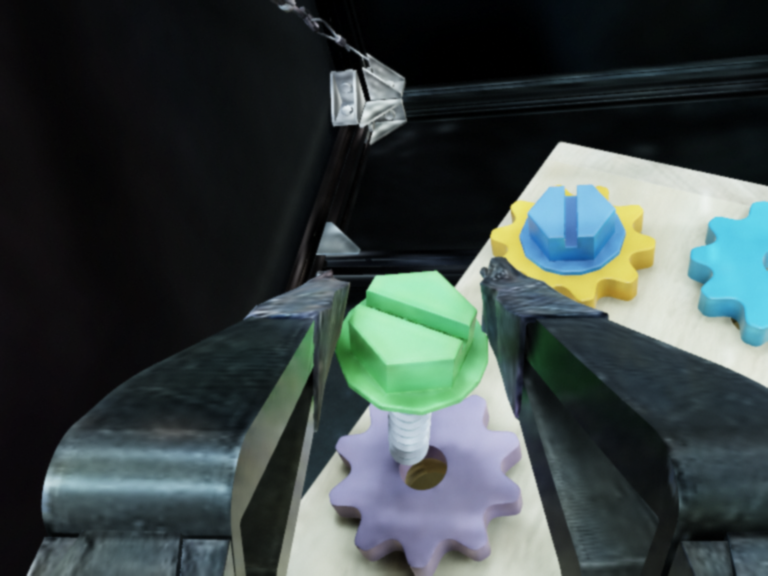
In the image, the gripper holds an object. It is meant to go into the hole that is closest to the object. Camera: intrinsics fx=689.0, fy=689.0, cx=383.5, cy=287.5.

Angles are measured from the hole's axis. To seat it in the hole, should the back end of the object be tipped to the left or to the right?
left
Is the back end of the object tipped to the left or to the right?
right
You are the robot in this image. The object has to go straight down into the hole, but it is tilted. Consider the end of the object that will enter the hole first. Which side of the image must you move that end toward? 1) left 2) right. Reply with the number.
2
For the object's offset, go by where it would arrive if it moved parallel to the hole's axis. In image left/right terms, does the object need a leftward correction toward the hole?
No
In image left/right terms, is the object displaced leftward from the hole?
Yes
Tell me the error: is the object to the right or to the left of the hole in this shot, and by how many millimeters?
To the left, 2 millimeters
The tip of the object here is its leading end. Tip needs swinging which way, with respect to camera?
Toward the camera.
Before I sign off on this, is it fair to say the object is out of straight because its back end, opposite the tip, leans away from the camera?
No
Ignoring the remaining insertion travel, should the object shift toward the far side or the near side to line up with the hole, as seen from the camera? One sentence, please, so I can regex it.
It should shift toward the near side.
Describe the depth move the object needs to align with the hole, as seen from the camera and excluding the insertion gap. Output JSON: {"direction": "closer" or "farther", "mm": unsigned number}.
{"direction": "closer", "mm": 5}
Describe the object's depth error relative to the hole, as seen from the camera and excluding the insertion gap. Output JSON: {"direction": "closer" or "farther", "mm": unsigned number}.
{"direction": "farther", "mm": 5}
